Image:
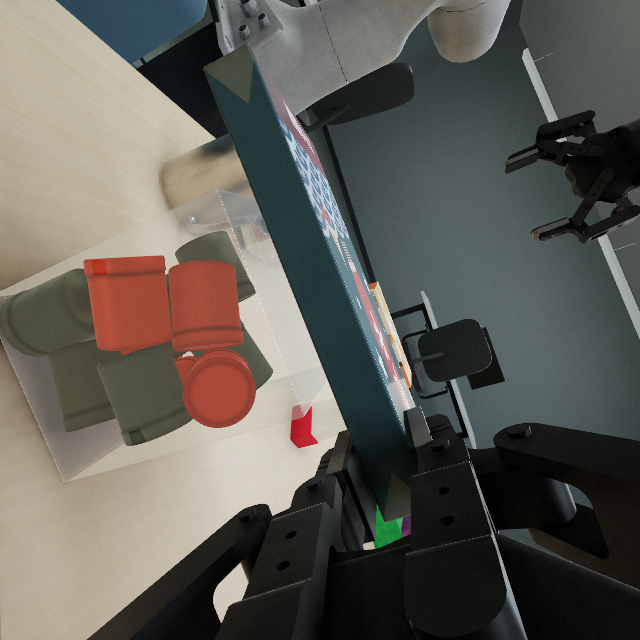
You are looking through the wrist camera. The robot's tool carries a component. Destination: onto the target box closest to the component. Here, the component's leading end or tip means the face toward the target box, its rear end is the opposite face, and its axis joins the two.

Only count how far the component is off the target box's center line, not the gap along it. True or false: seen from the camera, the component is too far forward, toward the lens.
True
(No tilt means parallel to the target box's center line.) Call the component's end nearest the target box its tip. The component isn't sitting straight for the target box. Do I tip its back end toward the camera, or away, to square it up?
Toward
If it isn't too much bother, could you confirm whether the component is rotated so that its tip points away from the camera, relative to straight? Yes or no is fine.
No
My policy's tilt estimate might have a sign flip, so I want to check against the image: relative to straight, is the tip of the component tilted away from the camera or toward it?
The tip is tilted toward the camera.
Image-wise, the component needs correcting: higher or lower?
Higher
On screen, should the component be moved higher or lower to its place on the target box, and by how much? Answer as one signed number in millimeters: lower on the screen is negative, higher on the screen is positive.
+4.6 mm
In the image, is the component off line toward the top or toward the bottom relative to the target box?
Toward the bottom
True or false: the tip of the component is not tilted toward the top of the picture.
True
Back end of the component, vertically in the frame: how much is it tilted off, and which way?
2°, up
